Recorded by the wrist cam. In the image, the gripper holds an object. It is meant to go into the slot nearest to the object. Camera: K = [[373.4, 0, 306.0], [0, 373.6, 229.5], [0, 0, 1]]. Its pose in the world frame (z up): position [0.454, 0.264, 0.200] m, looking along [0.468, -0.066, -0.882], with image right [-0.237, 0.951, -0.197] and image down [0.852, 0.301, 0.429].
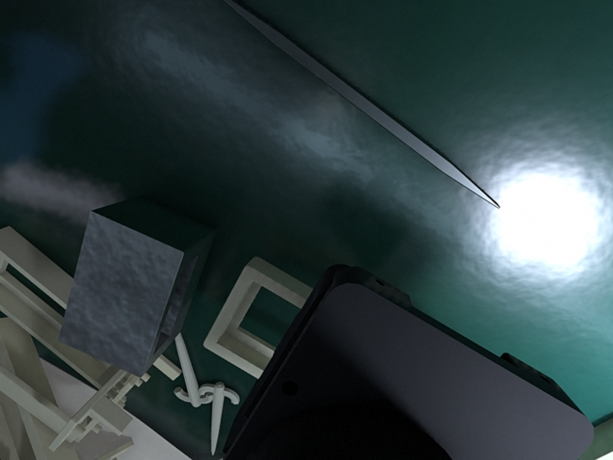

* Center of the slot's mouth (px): (176, 304)
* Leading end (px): (228, 299)
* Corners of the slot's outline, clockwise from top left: (183, 267), (198, 254), (169, 336), (153, 355)
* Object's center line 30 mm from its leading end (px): (278, 328)
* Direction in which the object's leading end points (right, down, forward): [-0.86, -0.50, 0.02]
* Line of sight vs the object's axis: 84.2°
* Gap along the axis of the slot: 24 mm
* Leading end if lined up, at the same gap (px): (218, 323)
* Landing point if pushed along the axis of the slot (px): (186, 280)
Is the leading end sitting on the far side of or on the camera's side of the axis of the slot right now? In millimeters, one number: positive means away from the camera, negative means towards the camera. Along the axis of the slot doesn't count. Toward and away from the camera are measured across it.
-5
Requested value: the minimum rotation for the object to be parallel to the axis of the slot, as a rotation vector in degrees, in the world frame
[-4, 0, 5]
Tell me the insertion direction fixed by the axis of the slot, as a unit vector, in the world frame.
[-0.12, -0.99, 0.00]
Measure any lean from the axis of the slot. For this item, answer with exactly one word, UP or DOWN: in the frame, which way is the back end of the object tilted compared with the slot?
DOWN
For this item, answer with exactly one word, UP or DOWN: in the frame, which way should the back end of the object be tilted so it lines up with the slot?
UP
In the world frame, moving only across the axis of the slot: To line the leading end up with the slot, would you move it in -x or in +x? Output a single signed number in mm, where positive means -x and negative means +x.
-13
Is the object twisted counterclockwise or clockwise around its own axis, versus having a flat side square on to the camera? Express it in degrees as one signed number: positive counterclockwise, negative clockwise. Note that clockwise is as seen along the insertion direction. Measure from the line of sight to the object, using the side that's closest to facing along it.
28.8
